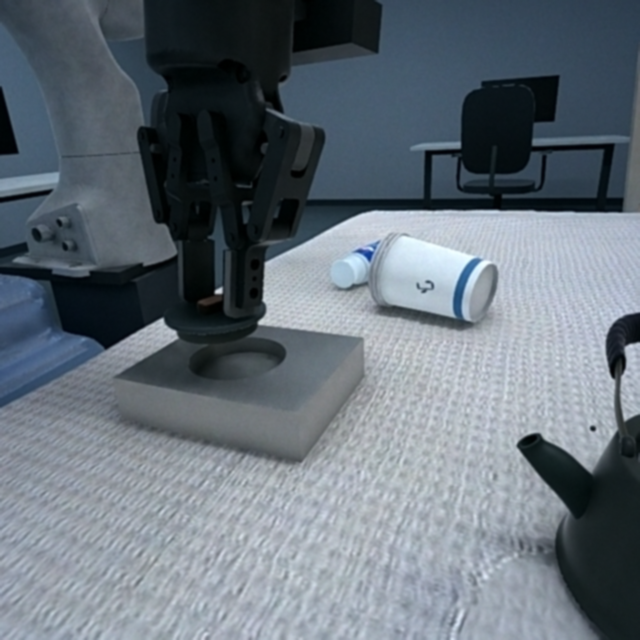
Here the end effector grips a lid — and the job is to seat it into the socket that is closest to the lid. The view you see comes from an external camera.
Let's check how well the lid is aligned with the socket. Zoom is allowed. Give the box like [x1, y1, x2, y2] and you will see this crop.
[120, 240, 350, 470]
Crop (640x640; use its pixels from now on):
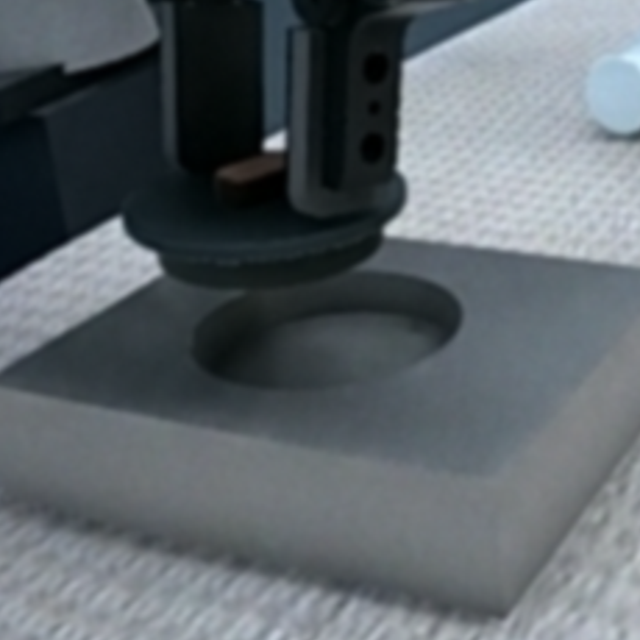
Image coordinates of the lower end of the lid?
(272, 246)
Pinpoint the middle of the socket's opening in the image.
(327, 324)
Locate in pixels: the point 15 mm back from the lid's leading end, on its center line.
(265, 181)
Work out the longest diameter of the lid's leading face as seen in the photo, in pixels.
228 px
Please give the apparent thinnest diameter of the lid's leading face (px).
82 px
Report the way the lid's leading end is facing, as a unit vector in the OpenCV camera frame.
[0.03, 0.93, 0.36]
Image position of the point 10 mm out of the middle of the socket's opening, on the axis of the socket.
(322, 285)
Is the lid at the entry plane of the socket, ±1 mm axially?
no
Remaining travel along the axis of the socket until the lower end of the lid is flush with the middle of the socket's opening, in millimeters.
24 mm
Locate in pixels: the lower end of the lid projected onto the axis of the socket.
(315, 228)
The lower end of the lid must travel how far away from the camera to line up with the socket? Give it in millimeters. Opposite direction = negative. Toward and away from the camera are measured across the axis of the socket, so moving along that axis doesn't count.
7
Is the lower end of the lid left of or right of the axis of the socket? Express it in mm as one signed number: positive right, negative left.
-10
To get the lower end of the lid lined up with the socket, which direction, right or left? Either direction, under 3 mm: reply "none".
right
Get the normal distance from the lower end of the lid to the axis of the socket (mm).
12 mm
